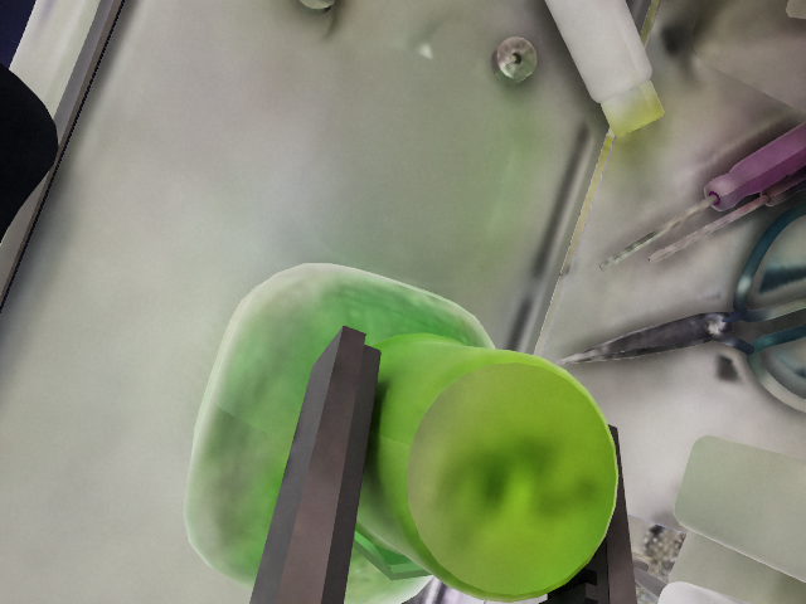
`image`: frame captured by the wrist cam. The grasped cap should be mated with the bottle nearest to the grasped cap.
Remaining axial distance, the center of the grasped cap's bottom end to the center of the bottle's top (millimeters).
22 mm
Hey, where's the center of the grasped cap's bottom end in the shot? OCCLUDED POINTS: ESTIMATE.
(420,441)
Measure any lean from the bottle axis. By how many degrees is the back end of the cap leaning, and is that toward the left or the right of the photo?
5°, toward the right.
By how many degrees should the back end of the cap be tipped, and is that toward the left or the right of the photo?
5°, toward the left.
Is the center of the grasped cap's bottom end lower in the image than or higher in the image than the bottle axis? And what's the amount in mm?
higher, 17 mm
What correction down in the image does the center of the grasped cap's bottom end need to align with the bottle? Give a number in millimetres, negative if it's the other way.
17
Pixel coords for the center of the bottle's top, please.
(418,505)
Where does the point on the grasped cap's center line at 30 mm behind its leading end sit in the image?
(498,457)
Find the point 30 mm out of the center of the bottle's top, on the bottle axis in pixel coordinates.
(467,550)
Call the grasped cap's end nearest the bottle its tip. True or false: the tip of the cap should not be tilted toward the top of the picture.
False
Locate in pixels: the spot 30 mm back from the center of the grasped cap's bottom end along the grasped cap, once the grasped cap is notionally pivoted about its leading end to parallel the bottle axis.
(481,478)
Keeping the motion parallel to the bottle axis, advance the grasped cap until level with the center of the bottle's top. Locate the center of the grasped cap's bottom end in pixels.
(391,422)
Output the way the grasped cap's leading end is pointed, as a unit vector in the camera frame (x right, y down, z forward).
[-0.33, 0.09, 0.94]
